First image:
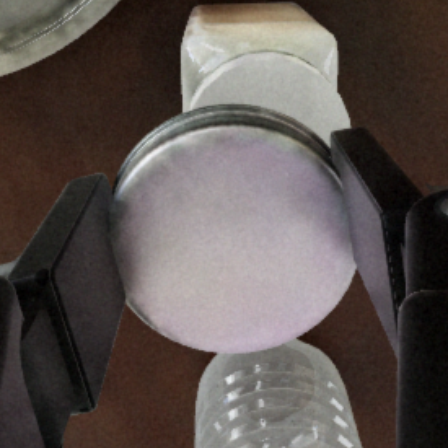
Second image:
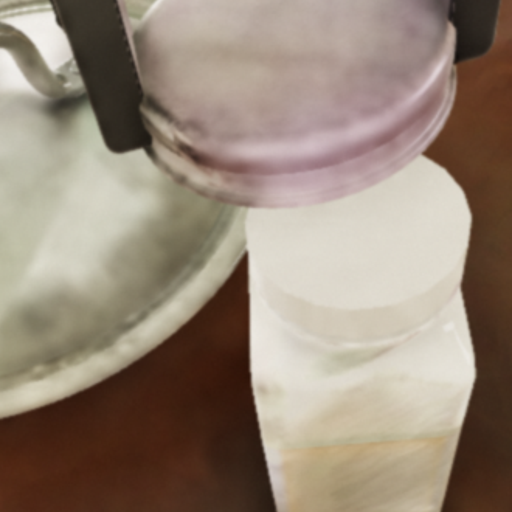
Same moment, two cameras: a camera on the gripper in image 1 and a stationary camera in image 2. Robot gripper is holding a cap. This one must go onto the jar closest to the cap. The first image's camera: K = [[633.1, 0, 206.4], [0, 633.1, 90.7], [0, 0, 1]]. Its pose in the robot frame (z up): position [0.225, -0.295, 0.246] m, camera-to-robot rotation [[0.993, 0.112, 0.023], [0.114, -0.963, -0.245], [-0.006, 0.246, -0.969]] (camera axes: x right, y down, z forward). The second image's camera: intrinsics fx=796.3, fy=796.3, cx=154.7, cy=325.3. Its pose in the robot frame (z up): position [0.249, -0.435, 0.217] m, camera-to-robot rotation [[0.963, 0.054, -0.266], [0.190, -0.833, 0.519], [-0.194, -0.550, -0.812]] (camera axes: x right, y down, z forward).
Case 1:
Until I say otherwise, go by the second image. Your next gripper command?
Move the cap 9.6 mm right and 4.0 mm away from the camera. Then slide it straight on.
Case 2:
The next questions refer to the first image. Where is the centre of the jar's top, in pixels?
(268, 140)
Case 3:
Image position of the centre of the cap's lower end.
(231, 218)
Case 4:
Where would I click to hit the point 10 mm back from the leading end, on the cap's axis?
(231, 245)
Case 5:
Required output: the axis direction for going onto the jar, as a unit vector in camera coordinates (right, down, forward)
[0.01, -0.25, 0.97]
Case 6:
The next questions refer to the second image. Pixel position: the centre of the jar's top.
(354, 219)
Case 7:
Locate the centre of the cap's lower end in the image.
(288, 92)
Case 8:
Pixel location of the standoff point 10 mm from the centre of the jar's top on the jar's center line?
(355, 179)
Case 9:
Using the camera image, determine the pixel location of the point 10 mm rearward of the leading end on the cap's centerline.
(283, 34)
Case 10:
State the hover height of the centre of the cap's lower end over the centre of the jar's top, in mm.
32.8 mm
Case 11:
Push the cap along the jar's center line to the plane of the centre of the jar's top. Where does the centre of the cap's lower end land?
(299, 239)
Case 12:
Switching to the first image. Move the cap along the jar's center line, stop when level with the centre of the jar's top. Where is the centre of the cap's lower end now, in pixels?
(226, 156)
